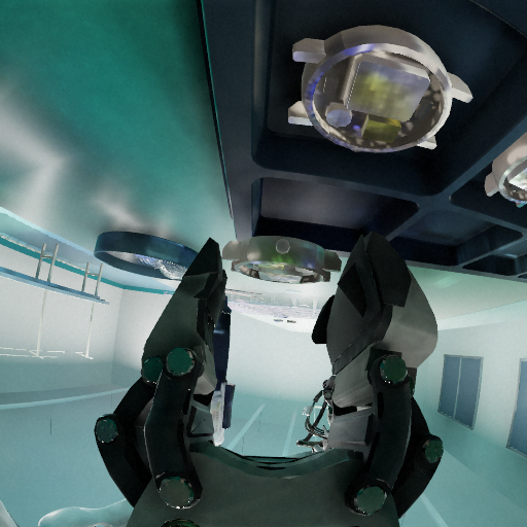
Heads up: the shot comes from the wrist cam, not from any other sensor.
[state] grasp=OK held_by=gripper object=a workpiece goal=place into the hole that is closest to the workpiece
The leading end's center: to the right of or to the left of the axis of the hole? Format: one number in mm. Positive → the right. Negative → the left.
-16

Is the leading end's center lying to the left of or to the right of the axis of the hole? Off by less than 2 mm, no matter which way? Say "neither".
left

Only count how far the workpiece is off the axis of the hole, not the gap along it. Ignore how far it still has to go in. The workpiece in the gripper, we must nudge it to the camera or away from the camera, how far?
Away from the camera, 7 mm.
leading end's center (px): (283, 250)
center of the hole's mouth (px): (324, 224)
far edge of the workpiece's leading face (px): (285, 261)
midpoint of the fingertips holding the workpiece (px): (281, 253)
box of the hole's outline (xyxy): [252, 175, 425, 253]
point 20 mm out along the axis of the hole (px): (321, 269)
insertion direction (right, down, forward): [0.11, -0.96, 0.25]
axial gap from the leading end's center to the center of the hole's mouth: 15 mm
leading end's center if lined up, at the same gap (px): (322, 258)
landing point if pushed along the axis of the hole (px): (286, 215)
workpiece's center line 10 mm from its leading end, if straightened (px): (280, 274)
